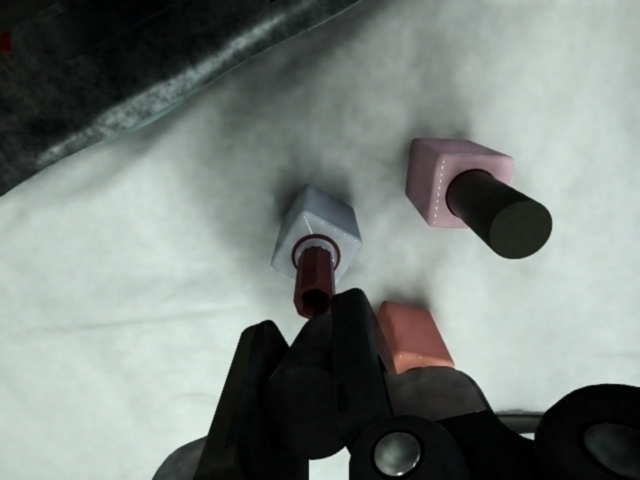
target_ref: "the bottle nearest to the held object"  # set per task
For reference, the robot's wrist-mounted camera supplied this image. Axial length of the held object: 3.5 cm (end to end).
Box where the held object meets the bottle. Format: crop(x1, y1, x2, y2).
crop(170, 190, 460, 480)
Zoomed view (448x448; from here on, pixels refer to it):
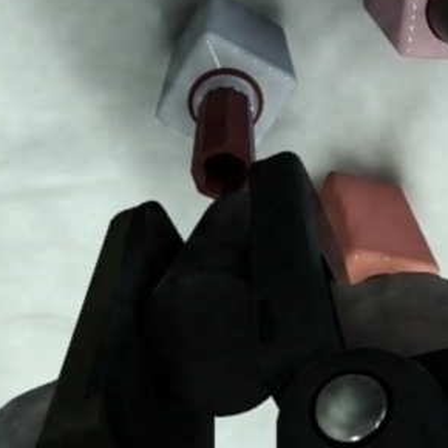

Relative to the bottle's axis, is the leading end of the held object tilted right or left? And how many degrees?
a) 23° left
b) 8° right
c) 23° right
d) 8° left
b

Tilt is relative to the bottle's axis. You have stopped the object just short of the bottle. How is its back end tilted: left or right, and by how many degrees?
Left, 8°
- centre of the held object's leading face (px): (247, 238)
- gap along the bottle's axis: 16.8 mm
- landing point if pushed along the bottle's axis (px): (245, 183)
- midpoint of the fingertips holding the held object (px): (228, 231)

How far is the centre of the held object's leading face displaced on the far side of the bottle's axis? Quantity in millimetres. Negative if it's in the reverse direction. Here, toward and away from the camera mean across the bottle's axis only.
2.2

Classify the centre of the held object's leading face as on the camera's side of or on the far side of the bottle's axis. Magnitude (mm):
2.2 mm to the far side
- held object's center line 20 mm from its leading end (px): (231, 288)

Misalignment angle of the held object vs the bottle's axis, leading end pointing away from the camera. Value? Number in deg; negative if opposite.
19

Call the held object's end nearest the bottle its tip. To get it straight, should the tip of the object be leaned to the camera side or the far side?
Lean it 19° to the camera side.
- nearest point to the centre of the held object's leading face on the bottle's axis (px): (222, 228)
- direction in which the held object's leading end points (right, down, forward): [0.14, -0.06, 0.99]
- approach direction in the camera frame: [0.00, -0.38, 0.93]
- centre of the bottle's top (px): (223, 174)
